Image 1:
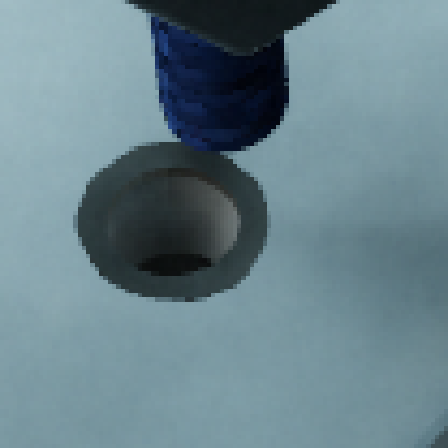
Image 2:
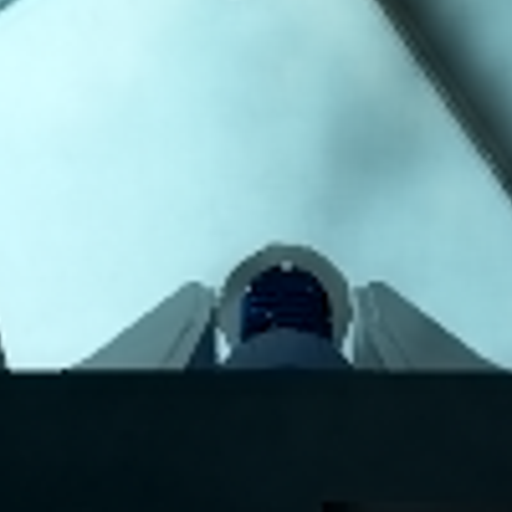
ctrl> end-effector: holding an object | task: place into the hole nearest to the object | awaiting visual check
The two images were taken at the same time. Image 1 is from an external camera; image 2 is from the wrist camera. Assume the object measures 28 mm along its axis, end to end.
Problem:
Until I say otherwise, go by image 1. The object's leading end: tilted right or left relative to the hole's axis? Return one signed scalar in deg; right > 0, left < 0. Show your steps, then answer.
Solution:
Leading end at (224, 100)
10 mm back along its center line: (213, 8)
If it were straight, that would be at (220, 4)
The difference has a component of 7.1 px left
At about 16.07 px/mm, that's 7.1 / 16.07 = 0.4 mm
Its rear end leans asin(0.4 / 10) = 2° that way, so its leading end points right
Answer: 2
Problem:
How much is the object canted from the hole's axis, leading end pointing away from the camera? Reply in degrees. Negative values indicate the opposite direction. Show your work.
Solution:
If it were straight, the object would be seen about 37° from end-on
It's seen about 35° from end-on
Its rear end leans 37 - 35 = 2° closer to the camera, so its leading end points farther from the camera
Answer: 2
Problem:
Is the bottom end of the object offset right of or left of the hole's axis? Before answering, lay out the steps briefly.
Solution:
Leading end at (224, 100), hole at (172, 221)
Gap along the axis ≈ 12.3 mm
Pushed straight in, it lands at (229, 212)
Its miss has a component of 57.2 px right
Scale that way ≈ 15.16 px/mm
Offset = 57.2 / 15.16 = 3.8 mm
Answer: right
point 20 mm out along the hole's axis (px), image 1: (161, 36)
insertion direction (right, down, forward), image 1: [0.07, 0.57, 0.82]
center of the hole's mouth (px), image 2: (285, 313)
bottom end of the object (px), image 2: (285, 313)
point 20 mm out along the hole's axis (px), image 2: (278, 389)
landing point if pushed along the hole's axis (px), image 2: (289, 271)
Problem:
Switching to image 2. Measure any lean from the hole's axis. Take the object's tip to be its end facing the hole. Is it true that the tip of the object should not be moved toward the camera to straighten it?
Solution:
Yes
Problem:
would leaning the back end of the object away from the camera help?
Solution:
no
